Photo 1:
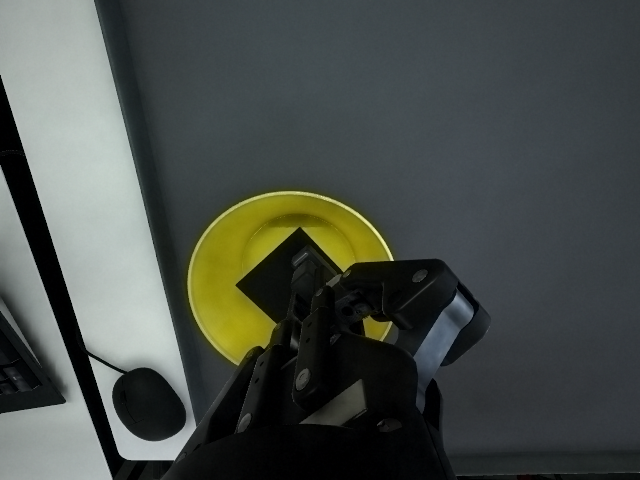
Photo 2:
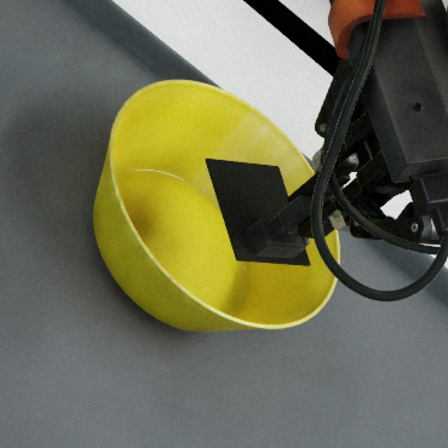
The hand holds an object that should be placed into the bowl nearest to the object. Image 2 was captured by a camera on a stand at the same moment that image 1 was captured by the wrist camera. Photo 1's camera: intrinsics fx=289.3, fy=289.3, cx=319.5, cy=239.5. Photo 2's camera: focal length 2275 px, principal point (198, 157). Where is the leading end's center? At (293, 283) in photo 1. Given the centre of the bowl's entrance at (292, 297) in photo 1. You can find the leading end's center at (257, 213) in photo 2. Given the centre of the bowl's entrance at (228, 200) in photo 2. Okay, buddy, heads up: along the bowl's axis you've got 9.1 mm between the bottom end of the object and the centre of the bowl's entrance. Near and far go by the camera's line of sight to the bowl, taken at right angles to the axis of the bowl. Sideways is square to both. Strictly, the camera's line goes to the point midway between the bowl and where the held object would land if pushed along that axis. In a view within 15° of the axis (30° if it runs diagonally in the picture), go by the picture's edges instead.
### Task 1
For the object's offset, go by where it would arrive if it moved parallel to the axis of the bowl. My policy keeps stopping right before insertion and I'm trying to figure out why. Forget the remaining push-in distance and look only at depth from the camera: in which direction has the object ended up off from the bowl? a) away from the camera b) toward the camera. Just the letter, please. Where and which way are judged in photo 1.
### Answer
b
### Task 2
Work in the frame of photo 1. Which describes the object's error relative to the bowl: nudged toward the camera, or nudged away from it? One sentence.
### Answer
It's nudged toward the camera.
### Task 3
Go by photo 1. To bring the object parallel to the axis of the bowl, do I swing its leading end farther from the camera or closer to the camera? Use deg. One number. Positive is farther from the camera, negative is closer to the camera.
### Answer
-0.6
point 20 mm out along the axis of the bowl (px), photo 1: (290, 309)
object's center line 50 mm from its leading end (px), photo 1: (285, 317)
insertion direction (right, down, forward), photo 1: [0.02, -0.29, 0.96]
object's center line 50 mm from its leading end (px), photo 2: (307, 173)
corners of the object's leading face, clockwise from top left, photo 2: (204, 159), (277, 167), (309, 266), (235, 261)
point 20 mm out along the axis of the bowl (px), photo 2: (247, 184)
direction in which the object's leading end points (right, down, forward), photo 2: [-0.59, 0.50, 0.63]
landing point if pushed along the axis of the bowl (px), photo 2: (248, 220)
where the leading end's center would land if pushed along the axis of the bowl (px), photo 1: (295, 278)
